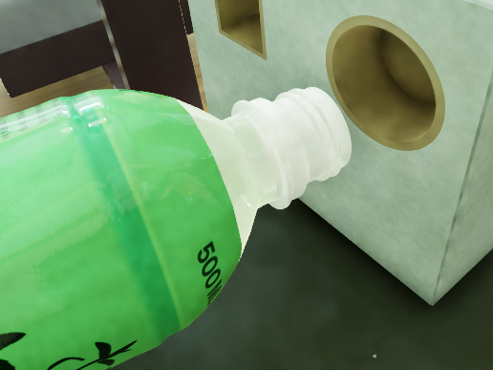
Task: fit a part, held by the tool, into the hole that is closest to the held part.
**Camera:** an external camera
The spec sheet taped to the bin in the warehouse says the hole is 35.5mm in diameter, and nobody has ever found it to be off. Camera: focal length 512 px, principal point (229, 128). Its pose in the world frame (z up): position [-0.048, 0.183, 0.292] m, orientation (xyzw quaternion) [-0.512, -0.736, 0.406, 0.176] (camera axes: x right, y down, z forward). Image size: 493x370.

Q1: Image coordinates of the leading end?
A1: (325, 126)

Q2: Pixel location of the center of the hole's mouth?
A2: (379, 85)

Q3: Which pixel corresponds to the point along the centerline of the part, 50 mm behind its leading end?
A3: (168, 193)

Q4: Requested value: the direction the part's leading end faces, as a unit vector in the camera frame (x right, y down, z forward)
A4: [0.89, -0.36, 0.29]

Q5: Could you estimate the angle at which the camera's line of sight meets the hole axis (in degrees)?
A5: 50 deg

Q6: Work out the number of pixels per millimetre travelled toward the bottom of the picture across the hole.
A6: 3.7

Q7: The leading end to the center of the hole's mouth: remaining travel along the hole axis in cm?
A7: 1.16 cm

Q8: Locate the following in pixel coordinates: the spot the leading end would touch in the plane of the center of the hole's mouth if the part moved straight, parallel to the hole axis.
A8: (353, 108)

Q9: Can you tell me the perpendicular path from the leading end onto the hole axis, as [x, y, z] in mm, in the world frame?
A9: [4.5, 8.4, 12.6]

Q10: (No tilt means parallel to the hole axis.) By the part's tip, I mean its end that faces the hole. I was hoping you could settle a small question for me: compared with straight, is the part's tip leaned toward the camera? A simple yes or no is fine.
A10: Yes

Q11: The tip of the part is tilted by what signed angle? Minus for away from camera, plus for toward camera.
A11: +6°

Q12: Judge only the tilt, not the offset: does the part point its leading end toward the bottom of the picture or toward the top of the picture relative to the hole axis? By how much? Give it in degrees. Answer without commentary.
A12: down, 9 deg

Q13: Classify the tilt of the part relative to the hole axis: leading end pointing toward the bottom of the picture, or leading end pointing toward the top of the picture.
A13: down

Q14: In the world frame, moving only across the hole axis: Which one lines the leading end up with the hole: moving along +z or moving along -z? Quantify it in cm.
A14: +z, 1.26 cm

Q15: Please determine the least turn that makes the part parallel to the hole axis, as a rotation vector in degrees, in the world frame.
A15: [1, 2, 10]

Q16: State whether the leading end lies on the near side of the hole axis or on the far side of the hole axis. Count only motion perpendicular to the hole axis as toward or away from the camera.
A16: far side

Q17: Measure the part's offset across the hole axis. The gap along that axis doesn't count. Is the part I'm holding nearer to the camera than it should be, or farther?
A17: It's farther than it should be.

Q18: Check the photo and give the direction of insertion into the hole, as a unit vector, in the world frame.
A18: [-0.88, 0.48, 0.00]
